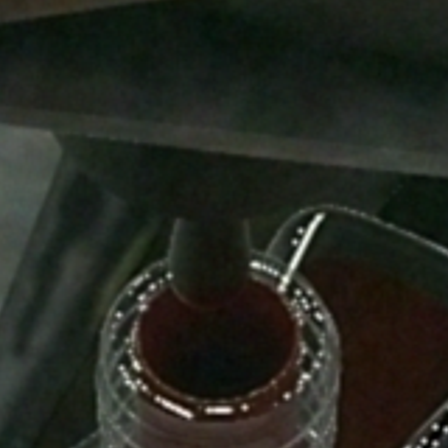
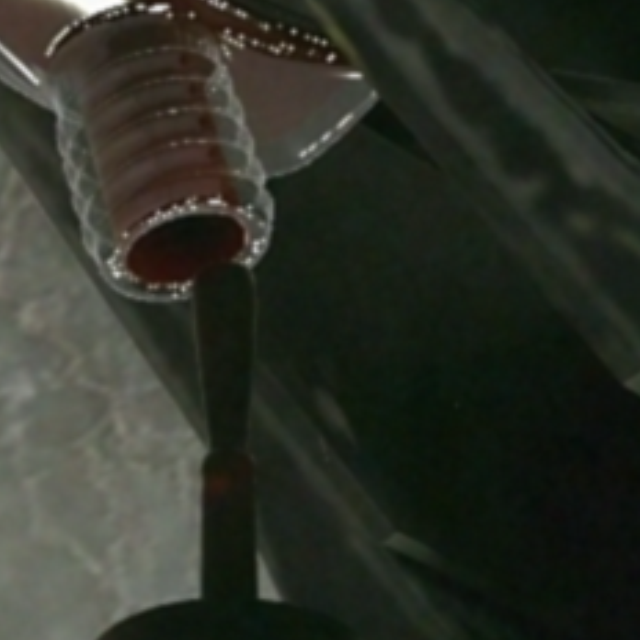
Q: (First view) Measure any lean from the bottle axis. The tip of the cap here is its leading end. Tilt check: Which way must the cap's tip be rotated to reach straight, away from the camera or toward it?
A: The tip must be rotated 13° toward the camera.
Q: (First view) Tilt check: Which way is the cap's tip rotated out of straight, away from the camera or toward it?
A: The tip is rotated 13° away from the camera.
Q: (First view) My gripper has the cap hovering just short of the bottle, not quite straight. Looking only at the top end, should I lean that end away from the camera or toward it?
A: Away from the camera.
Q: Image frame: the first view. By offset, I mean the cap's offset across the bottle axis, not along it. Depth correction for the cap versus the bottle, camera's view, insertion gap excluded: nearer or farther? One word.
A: nearer
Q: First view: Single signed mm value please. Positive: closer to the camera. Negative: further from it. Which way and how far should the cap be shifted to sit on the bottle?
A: 1.8
